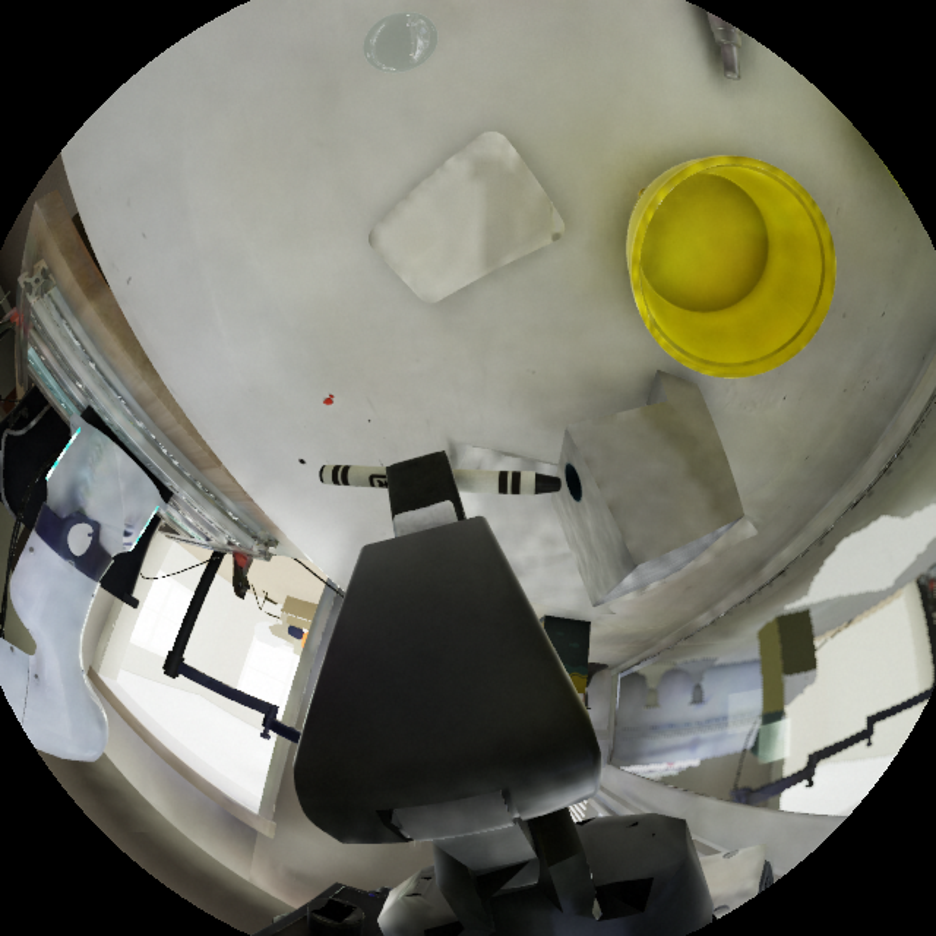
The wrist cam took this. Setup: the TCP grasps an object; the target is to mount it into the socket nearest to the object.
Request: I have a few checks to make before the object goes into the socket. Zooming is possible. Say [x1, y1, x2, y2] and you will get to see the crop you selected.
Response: [460, 410, 610, 560]
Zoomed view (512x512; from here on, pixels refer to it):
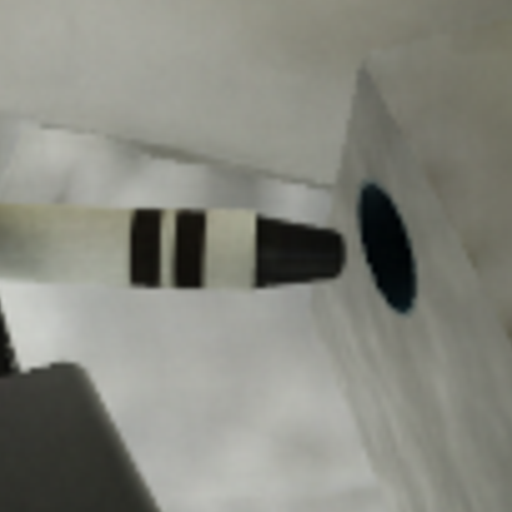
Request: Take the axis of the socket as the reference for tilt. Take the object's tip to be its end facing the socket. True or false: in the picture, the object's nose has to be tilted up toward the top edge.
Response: True
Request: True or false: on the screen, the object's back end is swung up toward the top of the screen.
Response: True
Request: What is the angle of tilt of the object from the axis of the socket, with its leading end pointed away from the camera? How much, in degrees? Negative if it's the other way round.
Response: -13
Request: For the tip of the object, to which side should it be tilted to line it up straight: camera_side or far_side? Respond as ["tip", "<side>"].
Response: ["tip", "far_side"]
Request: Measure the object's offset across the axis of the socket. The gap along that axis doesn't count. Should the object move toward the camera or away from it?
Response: toward
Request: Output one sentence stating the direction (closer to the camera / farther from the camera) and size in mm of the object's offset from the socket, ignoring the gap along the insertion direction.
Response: The object is 5 mm farther from the camera.
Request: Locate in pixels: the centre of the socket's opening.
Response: x=386, y=248
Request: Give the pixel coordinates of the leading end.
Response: x=344, y=255
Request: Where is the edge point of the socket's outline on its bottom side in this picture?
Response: x=404, y=313
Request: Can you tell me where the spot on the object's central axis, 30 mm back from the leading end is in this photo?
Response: x=37, y=243
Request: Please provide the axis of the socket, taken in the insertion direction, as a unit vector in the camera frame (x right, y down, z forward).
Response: [0.96, -0.25, 0.07]
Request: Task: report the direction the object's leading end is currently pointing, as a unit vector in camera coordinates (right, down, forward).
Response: [0.98, 0.03, -0.19]
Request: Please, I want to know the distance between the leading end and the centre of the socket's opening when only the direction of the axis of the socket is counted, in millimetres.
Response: 2 mm
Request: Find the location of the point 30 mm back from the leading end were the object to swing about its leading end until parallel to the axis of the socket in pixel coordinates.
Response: x=43, y=338
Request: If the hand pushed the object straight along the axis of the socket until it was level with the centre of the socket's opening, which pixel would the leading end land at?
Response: x=367, y=248
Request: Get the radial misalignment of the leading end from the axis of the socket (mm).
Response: 5 mm
